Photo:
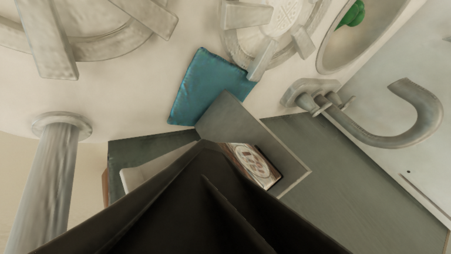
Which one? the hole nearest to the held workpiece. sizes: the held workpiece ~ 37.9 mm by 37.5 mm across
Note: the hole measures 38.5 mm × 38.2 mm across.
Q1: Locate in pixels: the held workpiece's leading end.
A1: (251, 172)
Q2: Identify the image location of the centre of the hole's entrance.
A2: (254, 172)
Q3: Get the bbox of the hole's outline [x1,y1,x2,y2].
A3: [230, 144, 284, 204]
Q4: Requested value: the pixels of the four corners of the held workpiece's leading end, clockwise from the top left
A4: (251, 143), (282, 176), (251, 203), (226, 169)
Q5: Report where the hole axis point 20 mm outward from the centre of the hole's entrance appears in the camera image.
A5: (244, 173)
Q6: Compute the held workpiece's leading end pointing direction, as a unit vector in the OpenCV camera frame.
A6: [0.56, 0.11, 0.82]
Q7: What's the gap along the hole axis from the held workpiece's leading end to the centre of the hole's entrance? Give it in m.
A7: 0.0065 m
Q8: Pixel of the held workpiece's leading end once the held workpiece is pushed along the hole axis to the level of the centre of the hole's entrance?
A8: (254, 172)
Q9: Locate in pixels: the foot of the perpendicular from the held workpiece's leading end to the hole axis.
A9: (251, 172)
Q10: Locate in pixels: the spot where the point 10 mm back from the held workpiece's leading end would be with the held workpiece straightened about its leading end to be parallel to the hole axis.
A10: (246, 172)
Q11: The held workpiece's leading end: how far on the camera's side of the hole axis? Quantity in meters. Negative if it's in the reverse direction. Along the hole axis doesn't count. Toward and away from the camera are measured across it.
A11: 0.0002
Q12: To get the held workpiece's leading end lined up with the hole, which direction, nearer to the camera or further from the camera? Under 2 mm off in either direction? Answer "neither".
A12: neither
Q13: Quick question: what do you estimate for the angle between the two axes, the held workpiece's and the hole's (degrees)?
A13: 7°
